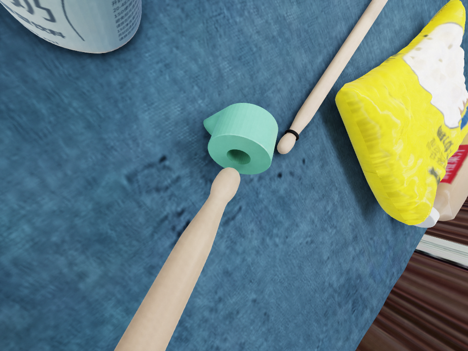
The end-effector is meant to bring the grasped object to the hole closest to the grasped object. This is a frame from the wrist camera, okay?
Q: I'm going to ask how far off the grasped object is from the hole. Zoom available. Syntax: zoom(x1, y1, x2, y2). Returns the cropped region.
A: zoom(140, 130, 300, 290)
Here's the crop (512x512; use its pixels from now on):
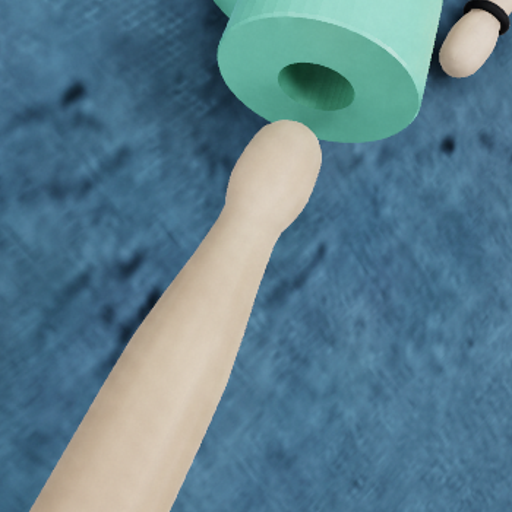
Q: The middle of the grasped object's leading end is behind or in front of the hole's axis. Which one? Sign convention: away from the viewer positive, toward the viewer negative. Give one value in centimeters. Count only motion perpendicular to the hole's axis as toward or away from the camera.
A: 0.2
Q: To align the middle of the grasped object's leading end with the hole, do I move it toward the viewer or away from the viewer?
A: toward
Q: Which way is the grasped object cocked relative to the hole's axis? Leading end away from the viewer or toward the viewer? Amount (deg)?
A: 8 deg away
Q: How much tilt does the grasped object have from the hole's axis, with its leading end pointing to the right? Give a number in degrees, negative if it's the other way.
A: 8
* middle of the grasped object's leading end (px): x=298, y=130
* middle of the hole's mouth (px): x=315, y=87
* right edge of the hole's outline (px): x=353, y=99
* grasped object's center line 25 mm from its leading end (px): x=237, y=248
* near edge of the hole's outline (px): x=323, y=65
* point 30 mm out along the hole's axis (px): x=266, y=242
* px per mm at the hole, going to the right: 5.6
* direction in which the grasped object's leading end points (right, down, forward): [0.37, -0.73, 0.58]
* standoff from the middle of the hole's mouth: 0.8 cm
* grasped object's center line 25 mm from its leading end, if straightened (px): x=255, y=264
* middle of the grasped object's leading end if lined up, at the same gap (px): x=303, y=127
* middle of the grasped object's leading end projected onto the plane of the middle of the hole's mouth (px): x=311, y=91
